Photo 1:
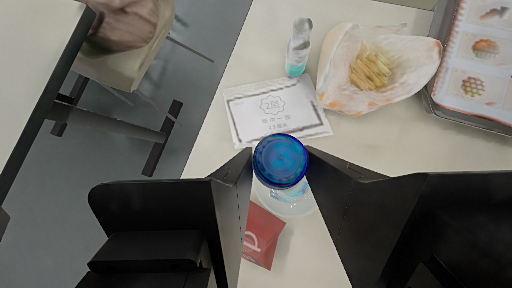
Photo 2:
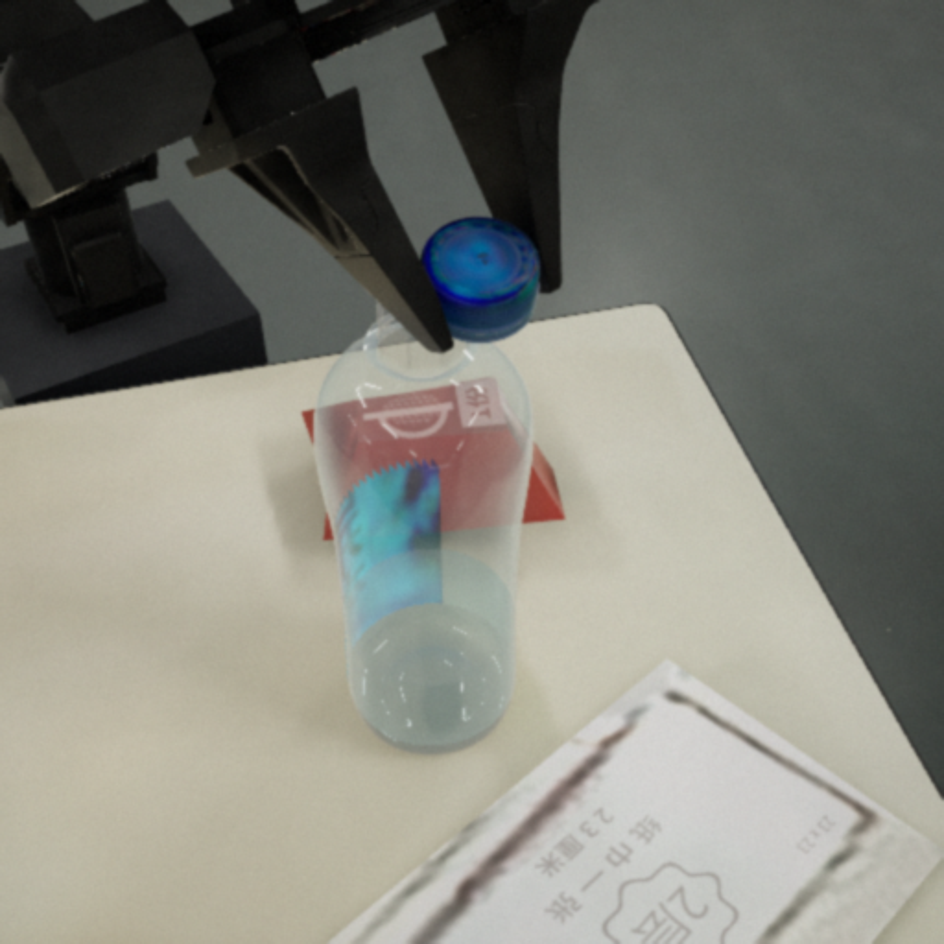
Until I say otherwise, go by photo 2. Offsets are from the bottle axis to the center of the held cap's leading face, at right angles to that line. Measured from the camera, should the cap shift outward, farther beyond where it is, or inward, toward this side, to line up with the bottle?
Outward
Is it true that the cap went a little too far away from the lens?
No
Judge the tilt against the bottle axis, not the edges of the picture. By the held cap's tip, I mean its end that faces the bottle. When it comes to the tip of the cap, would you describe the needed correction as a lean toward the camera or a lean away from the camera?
Toward
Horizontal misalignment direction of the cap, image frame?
right
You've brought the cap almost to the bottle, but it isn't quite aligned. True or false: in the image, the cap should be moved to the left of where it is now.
True
